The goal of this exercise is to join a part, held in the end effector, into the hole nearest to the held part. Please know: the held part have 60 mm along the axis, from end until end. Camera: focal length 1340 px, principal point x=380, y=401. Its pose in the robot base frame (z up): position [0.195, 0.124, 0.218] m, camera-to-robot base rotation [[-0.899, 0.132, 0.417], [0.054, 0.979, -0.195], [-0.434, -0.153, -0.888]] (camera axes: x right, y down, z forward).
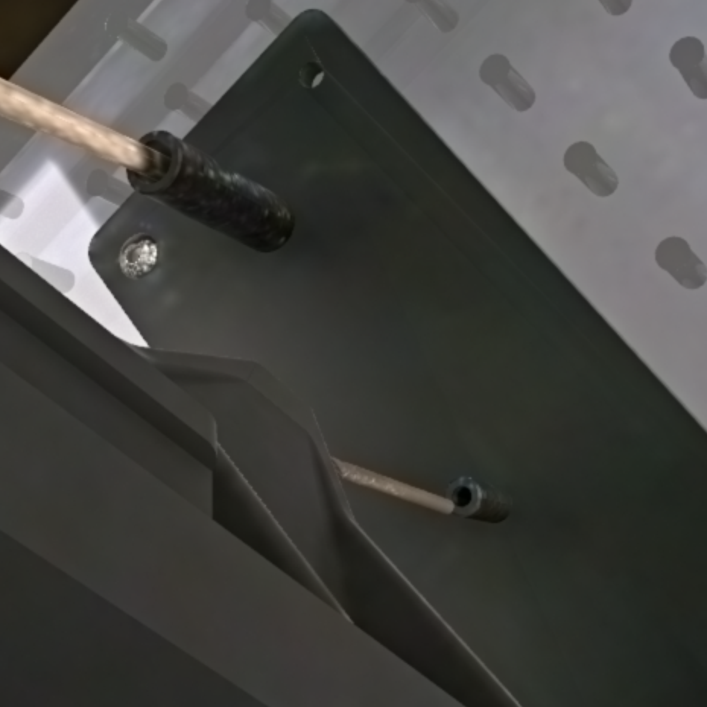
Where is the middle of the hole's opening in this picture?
x=461, y=496

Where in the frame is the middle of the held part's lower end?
x=448, y=507

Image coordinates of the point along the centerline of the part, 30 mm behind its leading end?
x=343, y=469

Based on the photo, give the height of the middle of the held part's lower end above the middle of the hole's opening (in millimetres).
5.4 mm

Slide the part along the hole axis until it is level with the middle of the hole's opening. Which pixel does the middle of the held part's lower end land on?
x=461, y=509

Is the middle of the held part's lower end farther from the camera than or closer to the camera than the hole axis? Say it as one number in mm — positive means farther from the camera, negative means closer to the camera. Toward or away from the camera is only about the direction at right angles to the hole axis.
-0.4

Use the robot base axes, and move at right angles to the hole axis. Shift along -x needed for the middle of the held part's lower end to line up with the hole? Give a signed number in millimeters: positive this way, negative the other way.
0.2

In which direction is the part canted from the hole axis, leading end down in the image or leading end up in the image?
Down

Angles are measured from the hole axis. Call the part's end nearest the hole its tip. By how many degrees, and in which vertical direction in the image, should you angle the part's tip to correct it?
4° up

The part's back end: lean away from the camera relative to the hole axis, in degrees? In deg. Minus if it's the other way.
7

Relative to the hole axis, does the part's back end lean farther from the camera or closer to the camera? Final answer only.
Farther

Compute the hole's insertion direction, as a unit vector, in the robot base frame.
[0.00, 0.00, -1.00]

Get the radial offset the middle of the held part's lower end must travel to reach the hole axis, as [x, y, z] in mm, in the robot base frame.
[-0.2, -2.1, 0.0]
